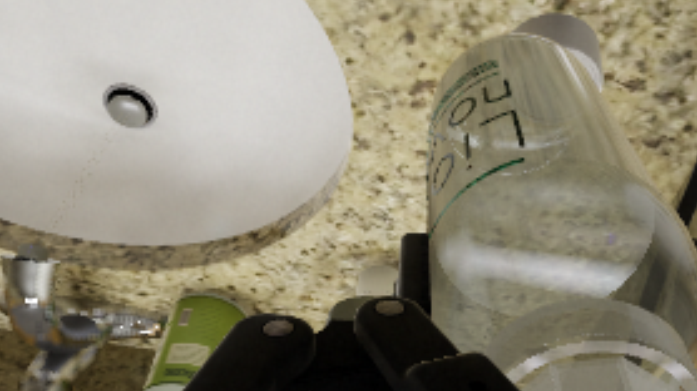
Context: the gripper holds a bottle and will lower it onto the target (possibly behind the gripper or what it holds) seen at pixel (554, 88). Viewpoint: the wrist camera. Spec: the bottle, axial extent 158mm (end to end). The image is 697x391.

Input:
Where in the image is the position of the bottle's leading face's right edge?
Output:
[590, 93]
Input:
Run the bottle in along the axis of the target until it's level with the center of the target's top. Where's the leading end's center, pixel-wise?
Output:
[509, 96]
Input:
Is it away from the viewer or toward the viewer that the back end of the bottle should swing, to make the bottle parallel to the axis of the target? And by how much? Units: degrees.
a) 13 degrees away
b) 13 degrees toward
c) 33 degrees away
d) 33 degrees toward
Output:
a
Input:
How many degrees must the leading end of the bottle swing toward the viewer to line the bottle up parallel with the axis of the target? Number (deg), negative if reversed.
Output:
13
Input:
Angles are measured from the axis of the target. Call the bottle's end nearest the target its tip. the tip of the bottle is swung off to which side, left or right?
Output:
left
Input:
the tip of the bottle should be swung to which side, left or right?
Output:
right
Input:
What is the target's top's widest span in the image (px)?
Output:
98
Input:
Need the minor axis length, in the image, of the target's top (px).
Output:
77
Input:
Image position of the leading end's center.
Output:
[510, 109]
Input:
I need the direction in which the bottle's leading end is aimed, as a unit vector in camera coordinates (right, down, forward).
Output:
[0.05, -0.53, 0.85]
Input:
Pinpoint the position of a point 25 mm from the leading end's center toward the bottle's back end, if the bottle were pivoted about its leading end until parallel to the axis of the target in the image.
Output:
[515, 154]
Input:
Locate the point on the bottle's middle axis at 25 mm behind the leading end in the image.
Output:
[518, 139]
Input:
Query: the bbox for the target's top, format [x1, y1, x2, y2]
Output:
[507, 47, 602, 125]
